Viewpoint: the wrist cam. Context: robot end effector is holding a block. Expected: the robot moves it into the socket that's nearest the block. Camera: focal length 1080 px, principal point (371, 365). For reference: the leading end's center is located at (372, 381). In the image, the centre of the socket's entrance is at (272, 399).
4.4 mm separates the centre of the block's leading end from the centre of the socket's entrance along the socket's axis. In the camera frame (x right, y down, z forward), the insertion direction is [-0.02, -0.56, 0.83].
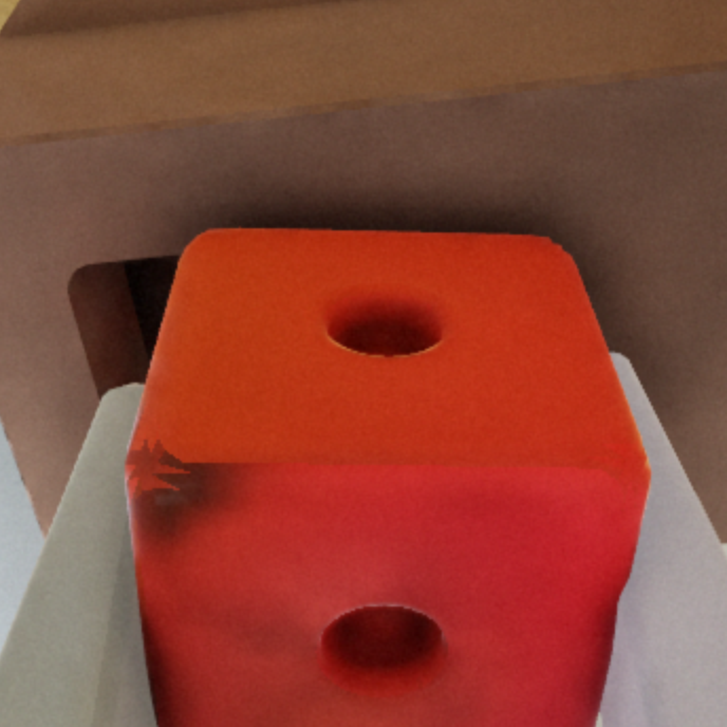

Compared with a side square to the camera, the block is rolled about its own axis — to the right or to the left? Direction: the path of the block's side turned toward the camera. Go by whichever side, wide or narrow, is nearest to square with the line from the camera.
Right
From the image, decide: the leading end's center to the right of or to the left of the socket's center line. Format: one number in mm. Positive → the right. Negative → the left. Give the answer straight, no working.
10
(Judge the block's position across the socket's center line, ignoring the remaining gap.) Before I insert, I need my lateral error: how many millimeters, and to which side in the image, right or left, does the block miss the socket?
10 mm, right
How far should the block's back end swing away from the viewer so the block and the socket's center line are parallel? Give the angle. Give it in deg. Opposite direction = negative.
1
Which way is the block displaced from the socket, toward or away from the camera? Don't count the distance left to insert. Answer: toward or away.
toward
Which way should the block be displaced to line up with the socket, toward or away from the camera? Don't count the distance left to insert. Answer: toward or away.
away
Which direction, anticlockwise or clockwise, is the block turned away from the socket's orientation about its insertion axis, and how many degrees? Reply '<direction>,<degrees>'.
clockwise,8
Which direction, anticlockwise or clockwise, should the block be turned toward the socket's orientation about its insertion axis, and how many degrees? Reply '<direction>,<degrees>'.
anticlockwise,8
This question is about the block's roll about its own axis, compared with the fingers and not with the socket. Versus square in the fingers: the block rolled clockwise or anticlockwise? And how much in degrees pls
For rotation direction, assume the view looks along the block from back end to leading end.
Clockwise, 6°
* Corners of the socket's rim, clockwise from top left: (59, 267), (431, 229), (453, 511), (141, 540)
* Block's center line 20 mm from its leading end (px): (377, 521)
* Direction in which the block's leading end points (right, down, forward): [-0.02, -0.55, 0.84]
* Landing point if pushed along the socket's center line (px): (371, 355)
